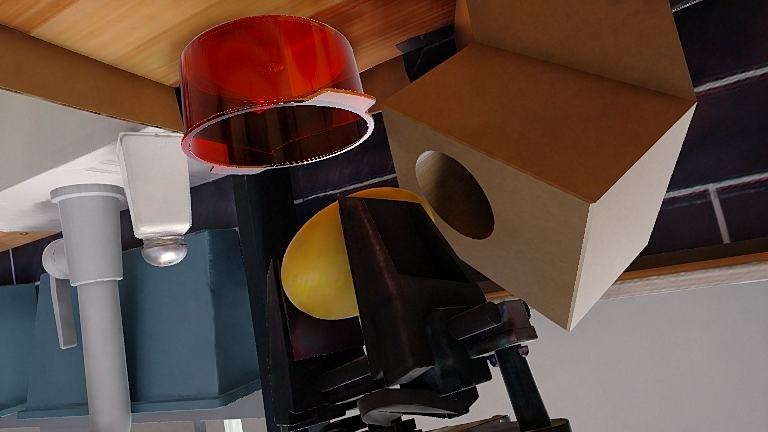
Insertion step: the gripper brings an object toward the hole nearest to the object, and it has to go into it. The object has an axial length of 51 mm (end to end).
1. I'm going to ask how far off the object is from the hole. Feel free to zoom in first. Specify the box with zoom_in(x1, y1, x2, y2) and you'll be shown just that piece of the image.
zoom_in(180, 50, 550, 420)
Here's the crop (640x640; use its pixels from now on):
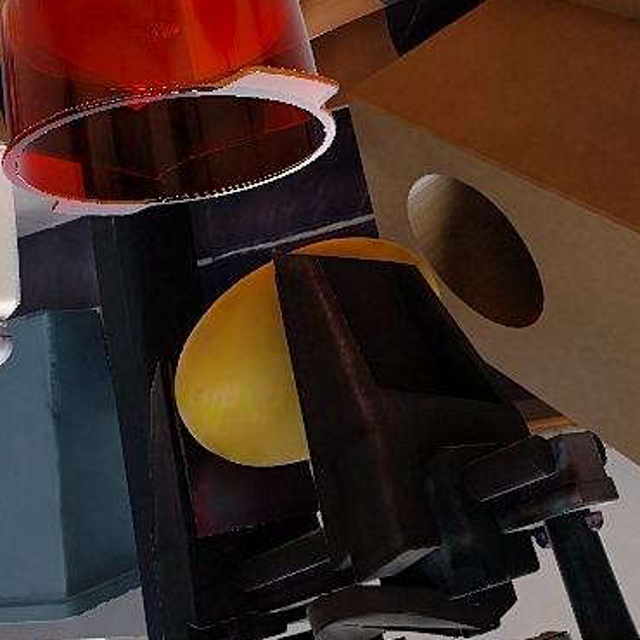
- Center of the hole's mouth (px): (472, 253)
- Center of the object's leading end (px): (425, 273)
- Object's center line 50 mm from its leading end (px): (193, 424)
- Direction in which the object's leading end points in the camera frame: [0.81, -0.51, 0.29]
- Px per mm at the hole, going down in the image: 5.3
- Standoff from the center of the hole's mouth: 10.1 mm
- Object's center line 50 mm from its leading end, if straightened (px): (210, 447)
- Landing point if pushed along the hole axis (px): (462, 243)

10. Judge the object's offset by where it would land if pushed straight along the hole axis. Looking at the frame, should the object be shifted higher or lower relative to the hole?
Lower

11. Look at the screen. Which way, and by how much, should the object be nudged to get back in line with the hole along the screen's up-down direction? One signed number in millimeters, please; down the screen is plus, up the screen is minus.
+2.7 mm

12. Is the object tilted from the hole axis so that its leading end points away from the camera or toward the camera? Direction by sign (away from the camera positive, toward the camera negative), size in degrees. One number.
-3

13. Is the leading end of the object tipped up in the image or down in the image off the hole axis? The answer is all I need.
Down

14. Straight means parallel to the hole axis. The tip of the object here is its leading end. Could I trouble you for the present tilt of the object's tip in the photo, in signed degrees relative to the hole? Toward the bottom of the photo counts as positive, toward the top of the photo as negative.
+6°
